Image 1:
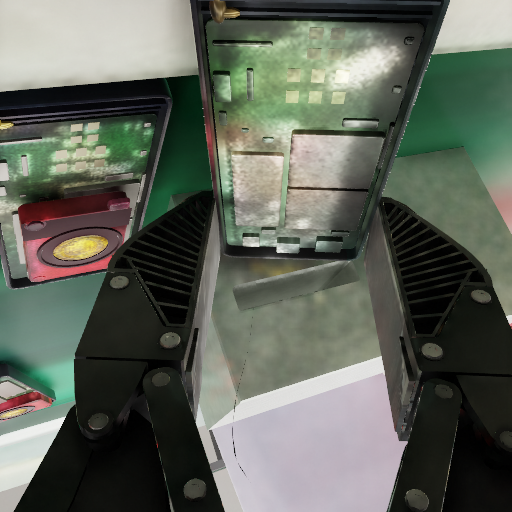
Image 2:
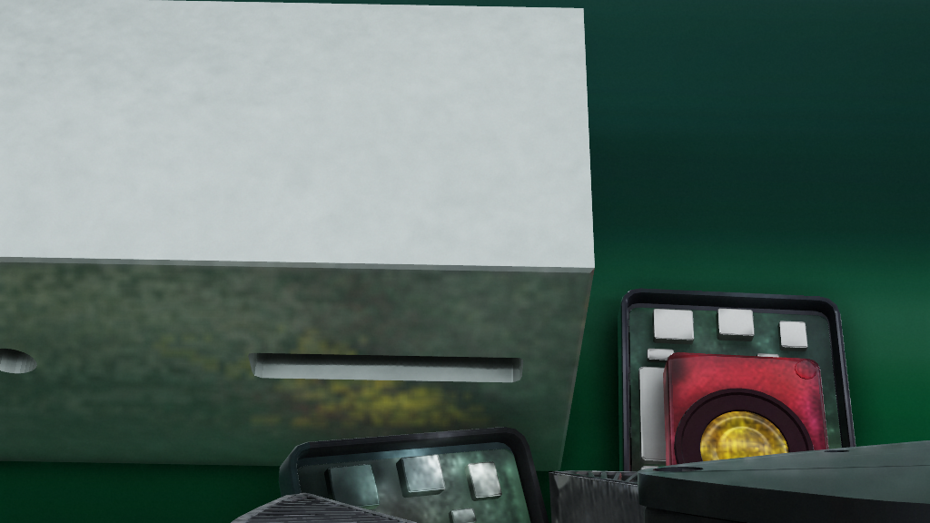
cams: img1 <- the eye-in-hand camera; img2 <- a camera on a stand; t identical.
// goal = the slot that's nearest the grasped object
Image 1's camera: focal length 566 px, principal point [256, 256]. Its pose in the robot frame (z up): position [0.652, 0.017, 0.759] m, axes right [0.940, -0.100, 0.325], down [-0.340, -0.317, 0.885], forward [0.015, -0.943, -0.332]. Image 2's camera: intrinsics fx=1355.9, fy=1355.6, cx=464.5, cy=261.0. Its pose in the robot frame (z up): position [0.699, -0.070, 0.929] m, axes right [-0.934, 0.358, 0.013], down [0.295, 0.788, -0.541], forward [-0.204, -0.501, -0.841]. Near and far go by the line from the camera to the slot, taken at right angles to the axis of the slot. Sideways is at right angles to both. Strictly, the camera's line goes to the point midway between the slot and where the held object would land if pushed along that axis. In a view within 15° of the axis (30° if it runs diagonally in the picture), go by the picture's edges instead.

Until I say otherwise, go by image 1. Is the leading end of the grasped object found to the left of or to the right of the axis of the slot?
left
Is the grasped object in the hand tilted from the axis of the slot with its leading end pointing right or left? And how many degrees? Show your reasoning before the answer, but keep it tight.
Leading end at [289, 249]
50 mm back along its center line: [297, 167]
If it were straight, that would be at [344, 174]
The difference has a component of 40.6 px left
At about 3.49 px/mm, that's 40.6 / 3.49 = 11.6 mm
Its rear end leans asin(11.6 / 50) = 13° that way, so its leading end points right
Answer: 13 degrees right
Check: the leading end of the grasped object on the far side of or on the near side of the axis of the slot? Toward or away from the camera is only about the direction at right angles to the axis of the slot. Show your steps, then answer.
Image 1: leading end at [289, 249], slot at [298, 283]
Image 2: leading end at [402, 440], slot at [386, 368]
Let g be the gap along the axis, d the offset away from image 1's camera, and s the offset to the right in image 1
s ≈ -10.0 mm
In image 1 it looks 7.4 mm out along the axis: 0.5 g + 0.87 d + 0.04 s = 7.4
In image 2 it looks 13.7 mm out along the axis: 0.88 g + 0.29 d - 0.37 s = 13.7
Solving: g = 10.4 mm, d = 3.0 mm
Answer: far side
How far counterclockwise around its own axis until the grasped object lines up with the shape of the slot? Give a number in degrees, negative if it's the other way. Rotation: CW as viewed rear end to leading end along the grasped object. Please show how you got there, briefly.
Across its leading end, its midline runs from [225, 247] to [354, 251]
Matched to the slot, that would run from [228, 270] to [349, 230]
So it's rolled about 22° clockwise
Answer: 22
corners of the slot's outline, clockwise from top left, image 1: [230, 286], [351, 257], [360, 280], [239, 311]
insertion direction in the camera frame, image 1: [-0.26, 0.42, 0.87]
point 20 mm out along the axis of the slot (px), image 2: [381, 465]
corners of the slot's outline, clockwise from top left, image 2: [247, 352], [523, 357], [521, 382], [253, 377]
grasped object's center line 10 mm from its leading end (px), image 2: [413, 490]
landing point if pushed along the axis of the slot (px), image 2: [404, 392]
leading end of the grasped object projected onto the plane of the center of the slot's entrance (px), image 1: [281, 261]
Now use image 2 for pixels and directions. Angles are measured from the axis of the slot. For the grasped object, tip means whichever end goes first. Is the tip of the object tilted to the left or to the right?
The tip is tilted to the left.
